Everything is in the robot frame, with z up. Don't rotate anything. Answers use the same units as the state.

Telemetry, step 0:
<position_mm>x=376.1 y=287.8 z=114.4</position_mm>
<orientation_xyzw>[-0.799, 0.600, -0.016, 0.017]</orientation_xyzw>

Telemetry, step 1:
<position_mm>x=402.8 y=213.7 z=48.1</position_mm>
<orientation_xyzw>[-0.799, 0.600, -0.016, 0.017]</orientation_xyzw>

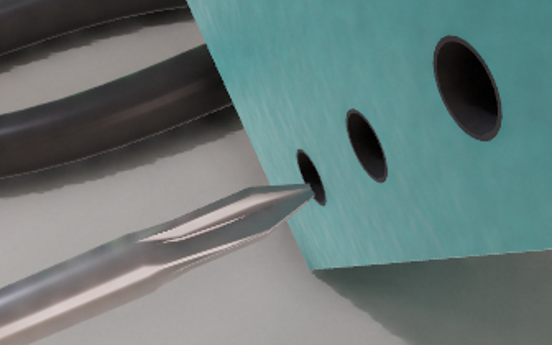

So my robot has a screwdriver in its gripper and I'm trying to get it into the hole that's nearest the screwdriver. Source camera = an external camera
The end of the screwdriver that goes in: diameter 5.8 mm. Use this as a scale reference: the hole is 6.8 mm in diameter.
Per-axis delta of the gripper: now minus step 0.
x=26.7 y=-74.1 z=-66.3

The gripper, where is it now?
x=402.8 y=213.7 z=48.1
